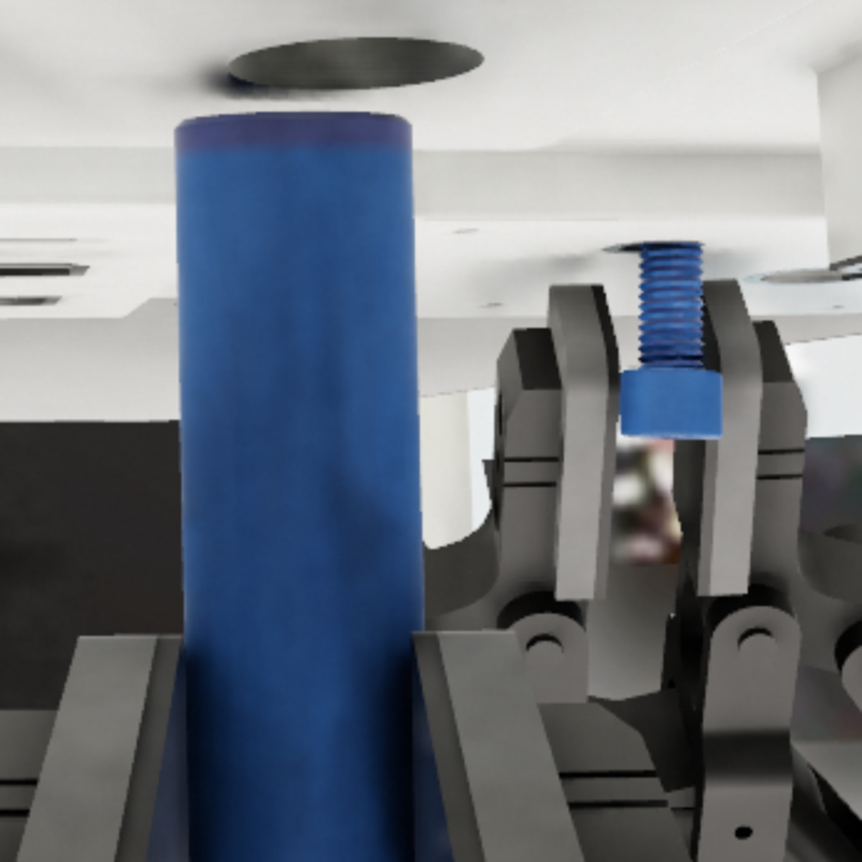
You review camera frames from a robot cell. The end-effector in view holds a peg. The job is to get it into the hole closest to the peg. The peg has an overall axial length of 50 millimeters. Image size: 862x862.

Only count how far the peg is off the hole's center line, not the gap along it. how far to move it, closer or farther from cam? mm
closer, 3 mm
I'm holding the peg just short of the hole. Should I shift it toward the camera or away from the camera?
I should shift it toward the camera.
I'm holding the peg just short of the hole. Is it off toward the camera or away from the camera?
It's off away from the camera.
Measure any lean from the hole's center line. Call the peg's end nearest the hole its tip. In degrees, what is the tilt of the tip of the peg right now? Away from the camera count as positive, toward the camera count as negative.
-6°
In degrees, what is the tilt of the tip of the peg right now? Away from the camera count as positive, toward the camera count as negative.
-6°
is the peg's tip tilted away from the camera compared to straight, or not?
no
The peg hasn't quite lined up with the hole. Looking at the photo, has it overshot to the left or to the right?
It has overshot to the left.
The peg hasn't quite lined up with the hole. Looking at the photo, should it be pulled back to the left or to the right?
It should be pulled back to the right.
